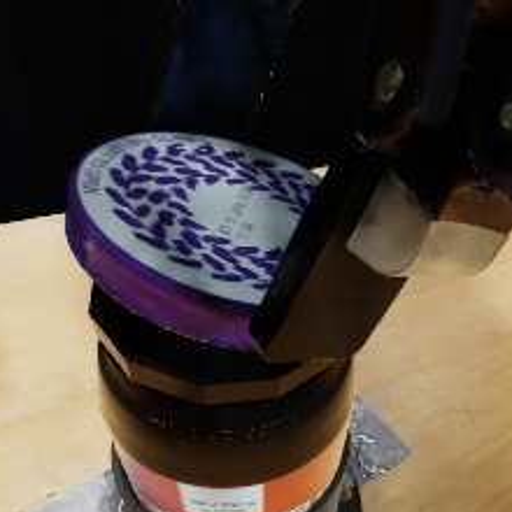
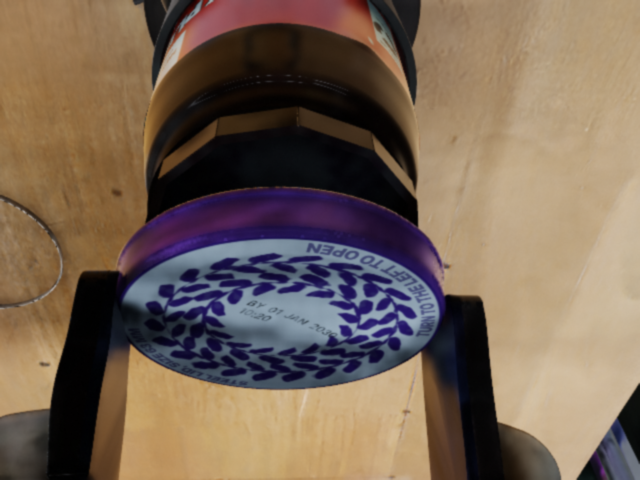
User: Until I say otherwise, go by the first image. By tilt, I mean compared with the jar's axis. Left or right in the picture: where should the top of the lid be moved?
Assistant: Left

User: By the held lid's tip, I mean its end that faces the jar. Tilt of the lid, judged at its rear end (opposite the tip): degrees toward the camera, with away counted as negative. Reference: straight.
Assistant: -5°

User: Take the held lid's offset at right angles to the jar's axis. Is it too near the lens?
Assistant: No

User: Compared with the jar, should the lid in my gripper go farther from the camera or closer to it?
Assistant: It should go closer to the camera.

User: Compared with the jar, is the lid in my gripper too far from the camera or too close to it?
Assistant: It's too far from the camera.

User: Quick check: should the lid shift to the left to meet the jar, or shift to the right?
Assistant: It should shift to the left.

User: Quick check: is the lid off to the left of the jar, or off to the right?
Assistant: It's off to the right.

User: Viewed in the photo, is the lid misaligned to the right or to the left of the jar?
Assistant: Right
